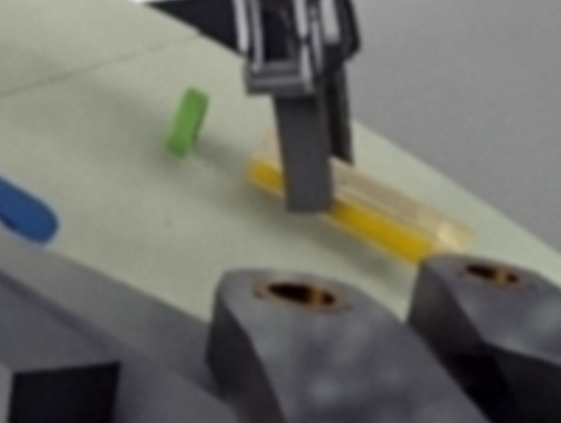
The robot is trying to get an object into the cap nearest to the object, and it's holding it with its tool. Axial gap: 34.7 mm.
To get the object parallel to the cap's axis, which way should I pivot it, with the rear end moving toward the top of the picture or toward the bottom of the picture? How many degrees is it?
0°

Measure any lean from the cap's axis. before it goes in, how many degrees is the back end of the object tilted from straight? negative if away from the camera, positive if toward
+12°

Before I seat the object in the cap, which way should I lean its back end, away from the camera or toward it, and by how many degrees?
Away from the camera, by 12 degrees.

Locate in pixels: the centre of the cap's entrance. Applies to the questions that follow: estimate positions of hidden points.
(197, 127)

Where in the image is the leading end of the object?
(260, 153)

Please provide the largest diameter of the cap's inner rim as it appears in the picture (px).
57 px

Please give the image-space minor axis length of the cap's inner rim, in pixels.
4 px

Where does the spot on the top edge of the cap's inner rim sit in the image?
(207, 101)

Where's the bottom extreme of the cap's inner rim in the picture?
(187, 154)

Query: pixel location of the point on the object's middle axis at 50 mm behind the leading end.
(348, 197)

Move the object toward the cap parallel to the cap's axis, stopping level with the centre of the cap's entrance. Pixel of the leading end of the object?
(198, 124)
